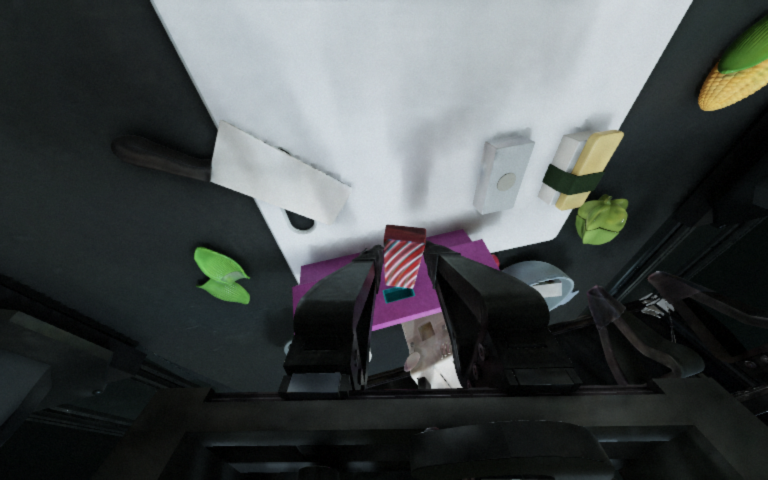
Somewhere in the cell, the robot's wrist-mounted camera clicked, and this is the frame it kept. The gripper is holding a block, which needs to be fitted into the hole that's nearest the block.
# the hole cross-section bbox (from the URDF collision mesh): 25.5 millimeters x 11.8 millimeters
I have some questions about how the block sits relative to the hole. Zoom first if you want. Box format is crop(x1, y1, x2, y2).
crop(330, 230, 440, 340)
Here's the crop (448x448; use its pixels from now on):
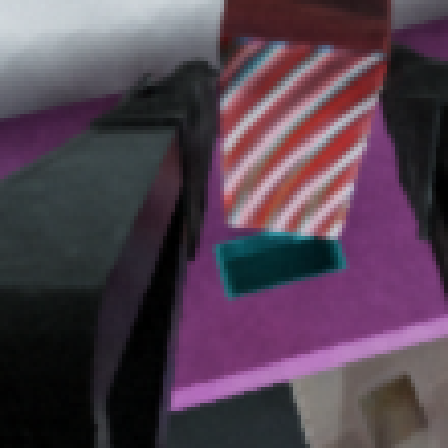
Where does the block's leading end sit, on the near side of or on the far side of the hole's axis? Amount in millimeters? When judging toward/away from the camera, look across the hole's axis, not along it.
5.1 mm to the far side
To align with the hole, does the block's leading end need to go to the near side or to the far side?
Near side
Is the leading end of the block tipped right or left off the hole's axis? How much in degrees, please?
1° left
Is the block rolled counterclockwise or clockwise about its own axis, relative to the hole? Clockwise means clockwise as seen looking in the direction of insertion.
Clockwise
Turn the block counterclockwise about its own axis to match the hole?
Yes
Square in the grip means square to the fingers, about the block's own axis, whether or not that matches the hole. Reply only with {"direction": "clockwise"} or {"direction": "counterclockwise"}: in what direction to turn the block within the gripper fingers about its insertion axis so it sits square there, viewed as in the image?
{"direction": "counterclockwise"}
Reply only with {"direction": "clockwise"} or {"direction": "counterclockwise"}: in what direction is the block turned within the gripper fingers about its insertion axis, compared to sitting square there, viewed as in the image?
{"direction": "clockwise"}
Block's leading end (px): (283, 208)
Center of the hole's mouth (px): (280, 256)
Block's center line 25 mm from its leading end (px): (289, 159)
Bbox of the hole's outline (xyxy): [218, 218, 342, 296]
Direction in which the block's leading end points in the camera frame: [0.01, 0.53, 0.85]
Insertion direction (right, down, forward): [0.04, 0.52, 0.85]
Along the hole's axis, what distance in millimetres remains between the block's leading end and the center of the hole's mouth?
Can't tell exactly at this size: probably 12 to 35 mm. A closer look would settle it.
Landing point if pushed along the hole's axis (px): (282, 235)
